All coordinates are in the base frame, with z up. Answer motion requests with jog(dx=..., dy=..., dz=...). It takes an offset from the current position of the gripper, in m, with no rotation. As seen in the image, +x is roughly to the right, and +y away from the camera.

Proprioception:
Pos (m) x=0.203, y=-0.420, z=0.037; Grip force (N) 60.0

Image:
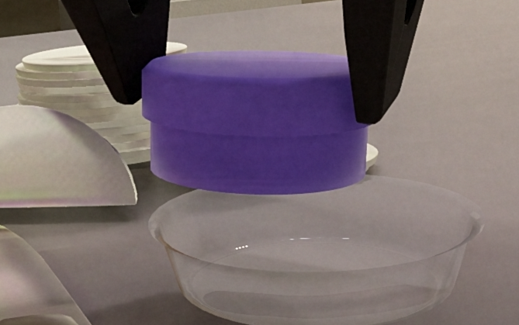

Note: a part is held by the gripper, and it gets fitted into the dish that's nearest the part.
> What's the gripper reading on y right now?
-0.420
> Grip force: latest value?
60.0 N
